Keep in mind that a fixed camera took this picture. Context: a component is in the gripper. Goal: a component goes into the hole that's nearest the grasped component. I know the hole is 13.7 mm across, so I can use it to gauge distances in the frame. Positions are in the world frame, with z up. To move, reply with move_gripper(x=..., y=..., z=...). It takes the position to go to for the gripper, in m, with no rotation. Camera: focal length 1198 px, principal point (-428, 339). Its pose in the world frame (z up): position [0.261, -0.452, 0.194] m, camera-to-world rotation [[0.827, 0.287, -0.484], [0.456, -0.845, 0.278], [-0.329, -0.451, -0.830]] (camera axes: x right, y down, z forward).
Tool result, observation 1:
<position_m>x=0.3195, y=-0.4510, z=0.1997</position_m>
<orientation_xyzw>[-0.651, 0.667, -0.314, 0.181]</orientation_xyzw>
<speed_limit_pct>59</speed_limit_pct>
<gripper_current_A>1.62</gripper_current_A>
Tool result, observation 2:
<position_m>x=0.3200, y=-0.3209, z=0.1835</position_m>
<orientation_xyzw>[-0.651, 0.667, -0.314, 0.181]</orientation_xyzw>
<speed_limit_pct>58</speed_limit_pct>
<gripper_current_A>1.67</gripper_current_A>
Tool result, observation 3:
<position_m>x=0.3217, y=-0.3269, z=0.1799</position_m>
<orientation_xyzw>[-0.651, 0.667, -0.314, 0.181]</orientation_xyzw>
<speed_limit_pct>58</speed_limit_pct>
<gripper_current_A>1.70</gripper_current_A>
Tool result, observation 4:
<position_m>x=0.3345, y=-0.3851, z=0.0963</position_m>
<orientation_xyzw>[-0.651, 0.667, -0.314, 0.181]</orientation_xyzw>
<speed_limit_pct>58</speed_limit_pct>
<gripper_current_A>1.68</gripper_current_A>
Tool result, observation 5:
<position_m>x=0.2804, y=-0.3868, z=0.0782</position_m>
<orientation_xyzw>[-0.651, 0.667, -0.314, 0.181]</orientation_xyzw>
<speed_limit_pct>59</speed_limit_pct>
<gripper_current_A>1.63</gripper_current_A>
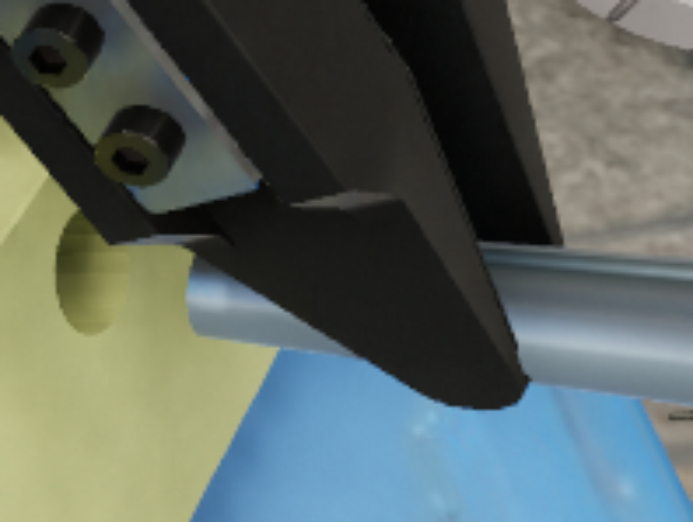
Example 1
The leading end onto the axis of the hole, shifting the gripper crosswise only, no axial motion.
move_gripper(x=0.2786, y=-0.3882, z=0.0816)
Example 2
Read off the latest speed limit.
59%
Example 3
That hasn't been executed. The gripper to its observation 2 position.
move_gripper(x=0.3200, y=-0.3209, z=0.1835)
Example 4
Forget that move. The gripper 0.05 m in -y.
move_gripper(x=0.2804, y=-0.4368, z=0.0782)
